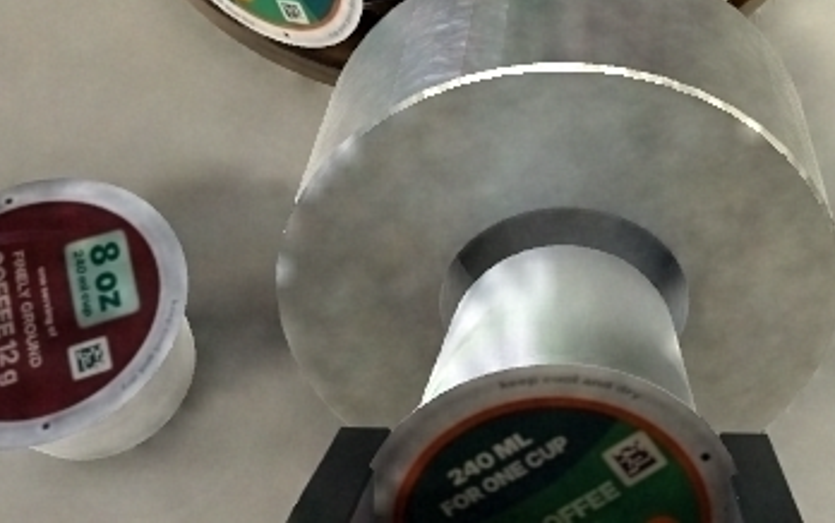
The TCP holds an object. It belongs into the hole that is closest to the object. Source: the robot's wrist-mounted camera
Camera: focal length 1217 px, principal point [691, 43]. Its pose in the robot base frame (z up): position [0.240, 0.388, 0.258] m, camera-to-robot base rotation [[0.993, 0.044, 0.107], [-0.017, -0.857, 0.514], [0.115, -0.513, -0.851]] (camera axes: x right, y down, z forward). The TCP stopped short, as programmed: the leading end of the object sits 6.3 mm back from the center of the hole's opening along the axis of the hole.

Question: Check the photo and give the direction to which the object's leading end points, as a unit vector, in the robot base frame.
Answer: [0.02, 0.77, -0.63]
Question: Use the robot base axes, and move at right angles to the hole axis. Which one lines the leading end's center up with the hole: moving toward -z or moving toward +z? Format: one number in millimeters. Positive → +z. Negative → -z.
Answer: +0.7
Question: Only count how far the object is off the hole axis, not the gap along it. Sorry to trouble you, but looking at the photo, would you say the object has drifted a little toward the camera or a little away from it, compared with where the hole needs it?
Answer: away
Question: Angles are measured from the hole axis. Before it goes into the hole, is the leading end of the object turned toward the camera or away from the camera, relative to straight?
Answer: away
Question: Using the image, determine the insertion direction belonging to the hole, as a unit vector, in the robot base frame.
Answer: [0.00, 0.87, -0.49]
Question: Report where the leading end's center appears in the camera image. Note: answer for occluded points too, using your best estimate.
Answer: [563, 336]
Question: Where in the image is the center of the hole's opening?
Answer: [565, 306]
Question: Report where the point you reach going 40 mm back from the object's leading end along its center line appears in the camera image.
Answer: [554, 507]
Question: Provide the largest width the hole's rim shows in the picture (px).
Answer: 249 px
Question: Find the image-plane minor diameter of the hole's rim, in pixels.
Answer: 189 px
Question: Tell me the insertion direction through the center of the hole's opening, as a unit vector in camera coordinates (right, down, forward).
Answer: [-0.07, -0.49, 0.87]
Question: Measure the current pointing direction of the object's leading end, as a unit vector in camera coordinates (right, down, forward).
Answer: [-0.07, -0.34, 0.94]
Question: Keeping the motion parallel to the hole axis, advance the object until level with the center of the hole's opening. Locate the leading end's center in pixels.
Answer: [564, 310]
